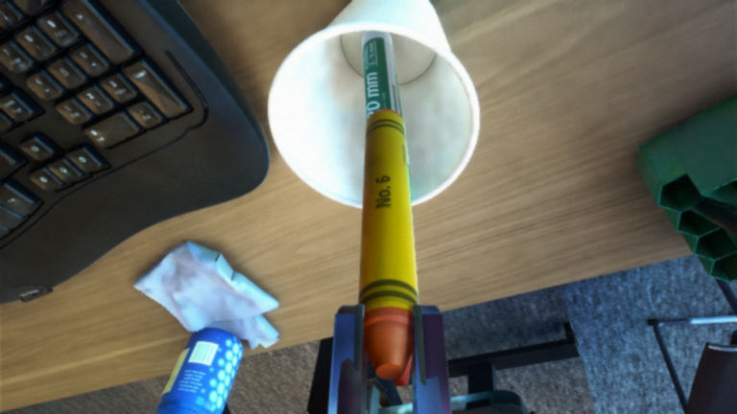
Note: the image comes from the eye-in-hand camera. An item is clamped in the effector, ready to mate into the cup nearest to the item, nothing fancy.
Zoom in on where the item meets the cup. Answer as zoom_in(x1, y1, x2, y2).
zoom_in(180, 0, 590, 410)
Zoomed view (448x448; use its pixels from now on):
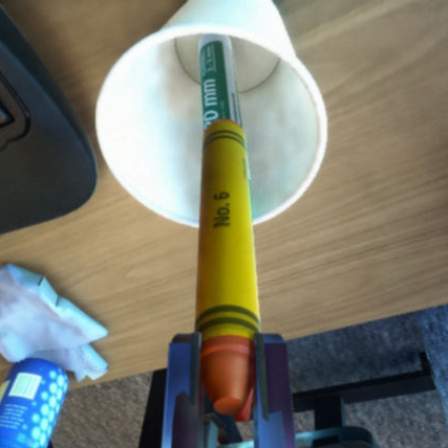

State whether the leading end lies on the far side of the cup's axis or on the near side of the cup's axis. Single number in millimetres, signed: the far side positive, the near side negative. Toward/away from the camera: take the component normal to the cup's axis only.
-4.3

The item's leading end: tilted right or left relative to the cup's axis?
left

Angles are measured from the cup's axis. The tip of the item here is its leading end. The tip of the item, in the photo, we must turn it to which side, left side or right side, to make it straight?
right

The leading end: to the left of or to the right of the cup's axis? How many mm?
right, 4.9 mm

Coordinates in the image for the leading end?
(224, 137)

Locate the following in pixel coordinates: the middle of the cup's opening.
(210, 140)

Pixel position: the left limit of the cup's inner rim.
(104, 120)

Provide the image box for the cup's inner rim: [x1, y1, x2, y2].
[105, 33, 318, 223]

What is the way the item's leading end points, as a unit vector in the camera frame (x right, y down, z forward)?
[0.02, -0.63, 0.77]

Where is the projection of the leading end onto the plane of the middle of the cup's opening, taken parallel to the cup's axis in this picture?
(224, 133)

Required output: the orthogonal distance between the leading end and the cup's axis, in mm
6.5 mm
